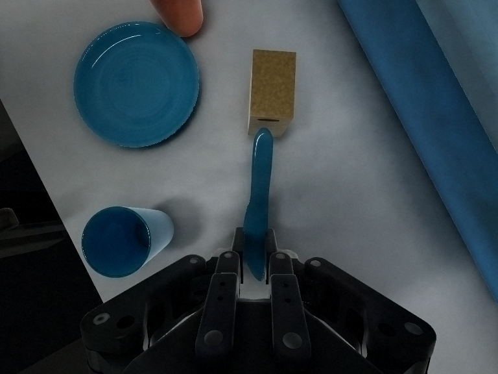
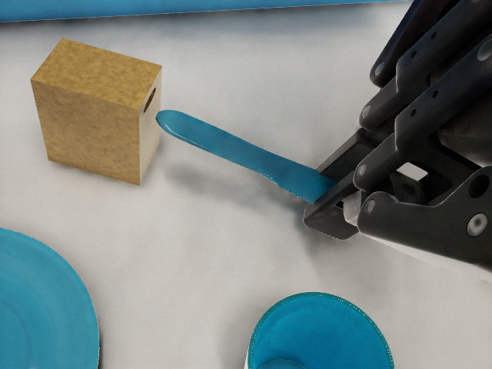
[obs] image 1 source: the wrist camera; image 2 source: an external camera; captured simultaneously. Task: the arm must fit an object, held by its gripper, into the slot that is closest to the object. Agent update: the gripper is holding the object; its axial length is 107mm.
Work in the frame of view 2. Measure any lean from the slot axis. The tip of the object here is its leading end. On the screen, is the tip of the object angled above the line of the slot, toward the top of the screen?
Yes
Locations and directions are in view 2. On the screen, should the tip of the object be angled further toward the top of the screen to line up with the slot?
No
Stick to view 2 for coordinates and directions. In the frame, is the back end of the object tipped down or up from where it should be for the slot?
down
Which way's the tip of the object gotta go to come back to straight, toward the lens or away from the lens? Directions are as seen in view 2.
Away
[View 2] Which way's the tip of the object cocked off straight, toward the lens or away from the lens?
Toward
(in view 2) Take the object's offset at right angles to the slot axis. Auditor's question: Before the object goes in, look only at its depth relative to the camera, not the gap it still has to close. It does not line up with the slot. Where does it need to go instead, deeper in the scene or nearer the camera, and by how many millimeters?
Nearer the camera, 2.2 mm
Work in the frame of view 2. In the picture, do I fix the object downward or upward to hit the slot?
Fix it upward in the picture.
